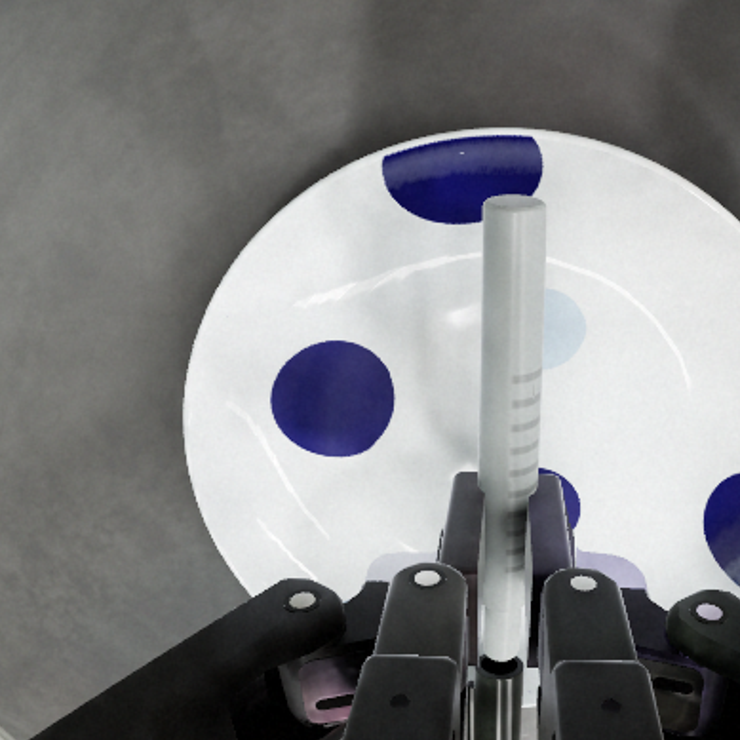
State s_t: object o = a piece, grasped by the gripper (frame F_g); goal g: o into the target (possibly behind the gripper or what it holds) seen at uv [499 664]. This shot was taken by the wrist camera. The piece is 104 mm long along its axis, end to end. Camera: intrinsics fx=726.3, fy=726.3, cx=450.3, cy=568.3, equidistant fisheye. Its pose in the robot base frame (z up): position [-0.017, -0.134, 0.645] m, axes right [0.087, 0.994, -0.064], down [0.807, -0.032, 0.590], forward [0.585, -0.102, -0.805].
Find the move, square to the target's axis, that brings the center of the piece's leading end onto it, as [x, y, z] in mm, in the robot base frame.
[0.0, -0.3, -0.1]
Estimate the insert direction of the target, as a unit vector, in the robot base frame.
[0.98, -0.07, 0.16]
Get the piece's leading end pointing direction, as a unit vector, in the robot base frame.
[0.99, -0.07, -0.12]
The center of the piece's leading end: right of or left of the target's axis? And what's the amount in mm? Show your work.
Leading end at (501, 647), target at (499, 664)
Gap along the axis ≈ 5.0 mm
Pushed straight in, it lands at (500, 664)
Its miss has a component of 1.1 px right
Scale that way ≈ 4.1 px/mm
Offset = 1.1 / 4.1 = 0.3 mm
=> 0.3 mm right
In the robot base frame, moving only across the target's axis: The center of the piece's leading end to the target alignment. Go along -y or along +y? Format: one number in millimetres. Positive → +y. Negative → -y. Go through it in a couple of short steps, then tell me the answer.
Move right ≈ -0.3 mm, along [0.07, 1.00, 0.02]
Move farther from the camera ≈ 0.1 mm, along [0.16, 0.00, -0.99]
y: -0.3 × 1.0 + 0.1 × 0.0 = -0.3 mm
=> -0.3
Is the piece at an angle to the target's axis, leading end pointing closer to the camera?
no
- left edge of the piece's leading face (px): (483, 646)
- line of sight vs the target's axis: 56 deg
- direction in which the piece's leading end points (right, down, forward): [0.02, 0.73, 0.68]
